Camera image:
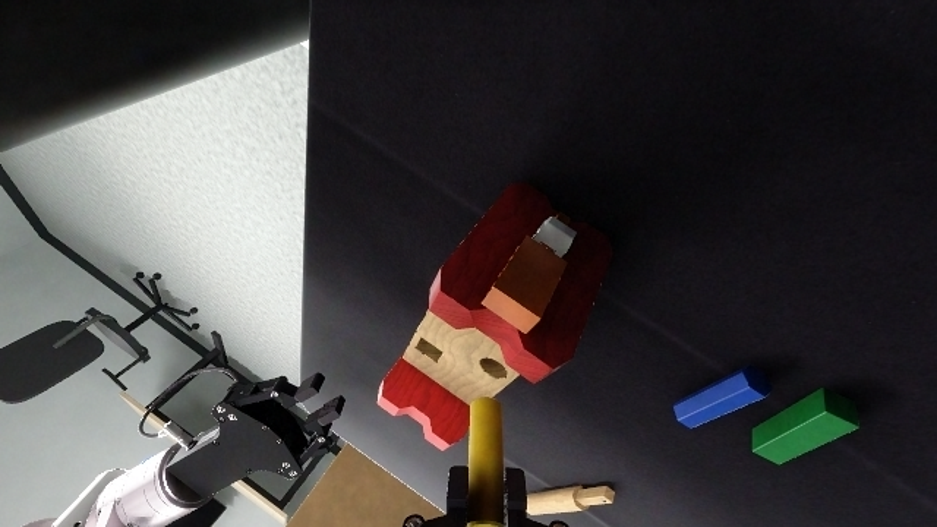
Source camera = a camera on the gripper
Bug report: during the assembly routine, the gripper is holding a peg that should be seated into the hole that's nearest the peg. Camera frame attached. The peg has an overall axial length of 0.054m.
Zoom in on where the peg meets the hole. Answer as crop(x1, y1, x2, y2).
crop(380, 300, 590, 510)
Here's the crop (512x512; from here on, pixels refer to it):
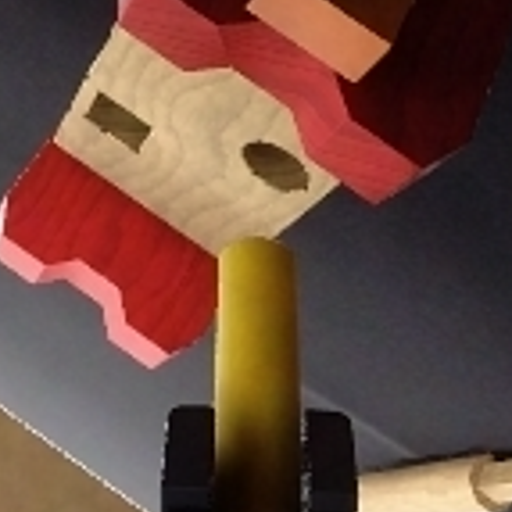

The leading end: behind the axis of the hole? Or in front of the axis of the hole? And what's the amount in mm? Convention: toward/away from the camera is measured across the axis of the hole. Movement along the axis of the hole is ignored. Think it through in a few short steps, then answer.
Leading end at (258, 254), hole at (275, 167)
Gap along the axis ≈ 20.2 mm
Pushed straight in, it lands at (298, 177)
Its miss has a component of 3.1 px toward the viewer
Scale that way ≈ 2.37 px/mm
Offset = 3.1 / 2.37 = 1.3 mm
Final answer: 1.3 mm in front

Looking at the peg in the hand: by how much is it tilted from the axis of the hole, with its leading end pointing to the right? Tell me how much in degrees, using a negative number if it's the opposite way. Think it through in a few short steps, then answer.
Leading end at (258, 254)
30 mm back along its center line: (257, 408)
If it were straight, that would be at (187, 390)
The difference has a component of 69.9 px to the right
At about 5.65 px/mm, that's 69.9 / 5.65 = 12.4 mm
Its rear end leans asin(12.4 / 30) = 24° that way, so its leading end points to the left
Final answer: -24

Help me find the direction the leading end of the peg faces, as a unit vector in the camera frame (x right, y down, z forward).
[0.04, -0.67, 0.74]
